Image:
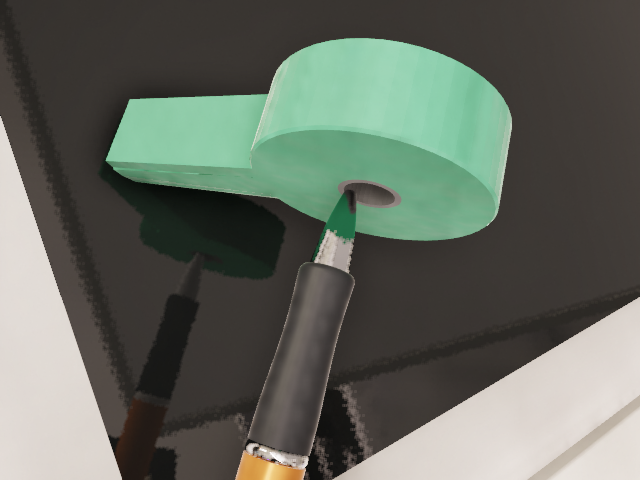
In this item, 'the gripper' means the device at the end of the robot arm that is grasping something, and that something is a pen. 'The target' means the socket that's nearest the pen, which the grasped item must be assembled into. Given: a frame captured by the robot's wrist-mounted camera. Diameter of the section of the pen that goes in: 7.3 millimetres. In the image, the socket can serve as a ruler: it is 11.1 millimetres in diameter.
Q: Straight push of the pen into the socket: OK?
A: Not yet. Move the pen 4 mm right. Then slide it straight in.
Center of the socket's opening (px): (369, 194)
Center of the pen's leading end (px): (350, 191)
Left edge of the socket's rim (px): (343, 188)
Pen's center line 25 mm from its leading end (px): (319, 303)
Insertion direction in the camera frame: [0.24, -0.93, 0.29]
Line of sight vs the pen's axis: 69°
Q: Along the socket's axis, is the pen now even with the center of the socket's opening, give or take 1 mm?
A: Yes
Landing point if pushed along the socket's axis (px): (351, 190)
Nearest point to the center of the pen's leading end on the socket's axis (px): (368, 195)
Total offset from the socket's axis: 4 mm
